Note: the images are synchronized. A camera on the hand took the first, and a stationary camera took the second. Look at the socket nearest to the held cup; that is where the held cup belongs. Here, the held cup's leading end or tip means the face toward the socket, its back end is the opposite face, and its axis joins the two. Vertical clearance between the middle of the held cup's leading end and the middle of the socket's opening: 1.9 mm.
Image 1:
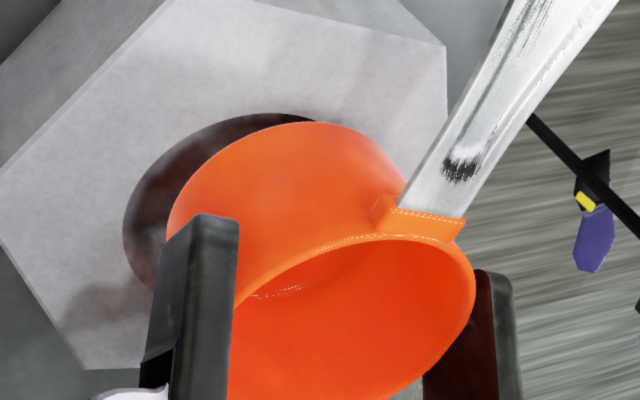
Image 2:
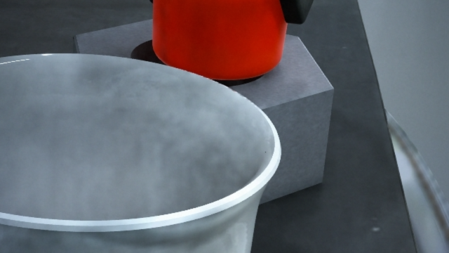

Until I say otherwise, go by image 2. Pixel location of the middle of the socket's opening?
(199, 60)

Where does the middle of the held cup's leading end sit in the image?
(216, 54)

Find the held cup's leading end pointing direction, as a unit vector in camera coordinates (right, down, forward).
[-0.09, 0.88, 0.46]

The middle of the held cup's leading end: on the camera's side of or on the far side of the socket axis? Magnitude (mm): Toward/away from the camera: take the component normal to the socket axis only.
2 mm to the far side

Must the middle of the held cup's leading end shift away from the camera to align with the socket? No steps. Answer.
no

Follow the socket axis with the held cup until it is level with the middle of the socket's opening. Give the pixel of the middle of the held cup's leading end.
(216, 59)

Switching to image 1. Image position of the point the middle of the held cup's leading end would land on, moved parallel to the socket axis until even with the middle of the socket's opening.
(280, 209)

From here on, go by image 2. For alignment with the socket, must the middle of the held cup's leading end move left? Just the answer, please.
yes

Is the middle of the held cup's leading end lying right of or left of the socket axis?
right

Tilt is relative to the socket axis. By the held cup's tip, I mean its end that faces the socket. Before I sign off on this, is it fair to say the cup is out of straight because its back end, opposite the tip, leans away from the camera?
No

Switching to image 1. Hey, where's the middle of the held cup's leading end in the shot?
(283, 214)

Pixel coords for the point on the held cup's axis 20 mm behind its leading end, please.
(314, 282)

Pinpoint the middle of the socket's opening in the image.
(251, 222)

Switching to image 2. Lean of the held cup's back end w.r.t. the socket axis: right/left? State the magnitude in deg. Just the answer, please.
1° right
